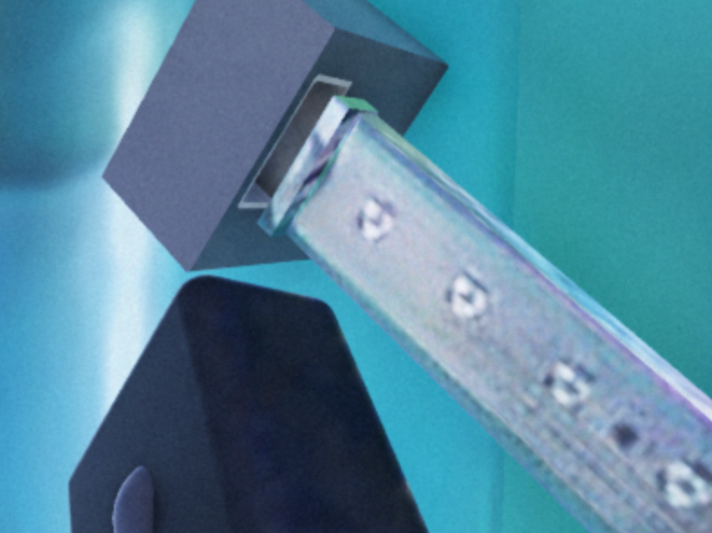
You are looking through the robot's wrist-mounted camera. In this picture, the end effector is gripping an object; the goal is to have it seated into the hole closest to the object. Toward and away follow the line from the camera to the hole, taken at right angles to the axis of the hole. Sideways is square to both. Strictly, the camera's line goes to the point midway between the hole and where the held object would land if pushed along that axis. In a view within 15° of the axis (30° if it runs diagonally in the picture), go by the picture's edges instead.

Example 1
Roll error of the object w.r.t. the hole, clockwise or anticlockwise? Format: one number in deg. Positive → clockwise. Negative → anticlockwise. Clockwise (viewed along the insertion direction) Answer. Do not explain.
-1
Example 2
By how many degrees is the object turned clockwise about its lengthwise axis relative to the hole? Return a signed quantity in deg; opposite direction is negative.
-1
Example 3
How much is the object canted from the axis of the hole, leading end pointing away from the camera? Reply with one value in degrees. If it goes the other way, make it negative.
-1
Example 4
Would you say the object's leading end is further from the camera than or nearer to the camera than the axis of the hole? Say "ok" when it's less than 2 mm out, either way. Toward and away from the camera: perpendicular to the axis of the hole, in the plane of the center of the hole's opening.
Nearer
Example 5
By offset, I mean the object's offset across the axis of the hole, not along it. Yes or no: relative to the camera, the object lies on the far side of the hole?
No
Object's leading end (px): (309,161)
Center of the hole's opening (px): (294,145)
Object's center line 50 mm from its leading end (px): (449,290)
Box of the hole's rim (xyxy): [241, 80, 347, 202]
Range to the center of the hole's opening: 22.7 cm
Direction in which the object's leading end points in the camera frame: [-0.70, -0.62, 0.37]
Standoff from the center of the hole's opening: 13.6 mm
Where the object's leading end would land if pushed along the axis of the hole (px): (276,130)
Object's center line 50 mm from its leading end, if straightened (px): (447,290)
